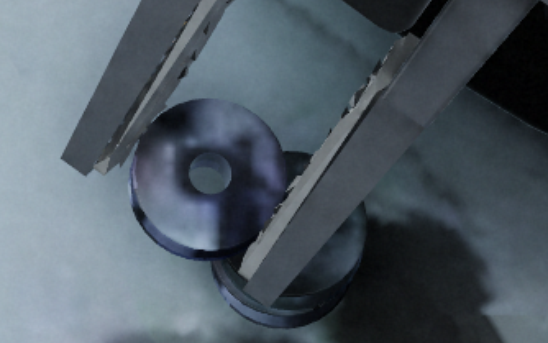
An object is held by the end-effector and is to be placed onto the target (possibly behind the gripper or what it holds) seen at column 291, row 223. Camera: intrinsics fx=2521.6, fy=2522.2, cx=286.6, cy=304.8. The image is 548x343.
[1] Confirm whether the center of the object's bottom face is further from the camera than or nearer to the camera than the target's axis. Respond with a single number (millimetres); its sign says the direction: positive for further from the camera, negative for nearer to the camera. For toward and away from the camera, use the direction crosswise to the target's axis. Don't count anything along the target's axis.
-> 4.3
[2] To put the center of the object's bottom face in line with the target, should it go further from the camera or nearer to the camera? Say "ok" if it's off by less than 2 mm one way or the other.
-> nearer
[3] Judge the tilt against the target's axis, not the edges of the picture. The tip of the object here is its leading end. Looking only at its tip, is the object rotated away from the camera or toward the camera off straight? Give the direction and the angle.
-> Away from the camera, 4°
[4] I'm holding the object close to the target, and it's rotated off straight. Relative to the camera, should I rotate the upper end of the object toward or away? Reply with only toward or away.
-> away
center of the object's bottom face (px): (204, 186)
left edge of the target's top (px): (215, 220)
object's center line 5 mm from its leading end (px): (207, 179)
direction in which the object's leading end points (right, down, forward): [-0.13, 0.17, 0.98]
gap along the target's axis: 2.3 mm
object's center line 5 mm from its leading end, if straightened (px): (203, 177)
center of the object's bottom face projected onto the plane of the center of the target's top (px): (204, 191)
